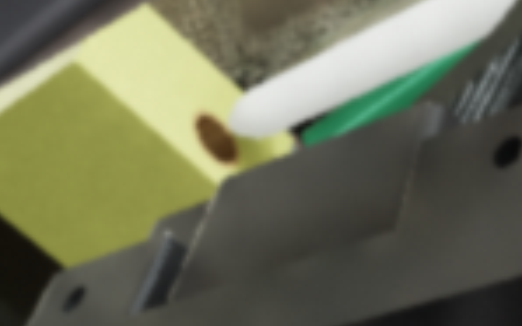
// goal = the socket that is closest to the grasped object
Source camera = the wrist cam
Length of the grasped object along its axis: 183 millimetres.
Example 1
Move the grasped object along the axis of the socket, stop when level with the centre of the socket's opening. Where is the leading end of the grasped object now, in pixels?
(210, 140)
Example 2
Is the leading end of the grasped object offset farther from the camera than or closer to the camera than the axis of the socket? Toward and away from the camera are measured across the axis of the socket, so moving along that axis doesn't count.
closer
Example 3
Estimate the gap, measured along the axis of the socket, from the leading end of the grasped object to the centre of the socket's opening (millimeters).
6.9 mm
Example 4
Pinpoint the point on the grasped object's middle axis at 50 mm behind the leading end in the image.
(437, 27)
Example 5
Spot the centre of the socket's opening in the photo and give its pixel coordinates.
(216, 139)
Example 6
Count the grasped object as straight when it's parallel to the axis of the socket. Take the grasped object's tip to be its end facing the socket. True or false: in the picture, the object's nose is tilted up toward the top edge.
True
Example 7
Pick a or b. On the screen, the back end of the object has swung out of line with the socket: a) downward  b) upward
a
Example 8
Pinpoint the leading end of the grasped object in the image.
(234, 126)
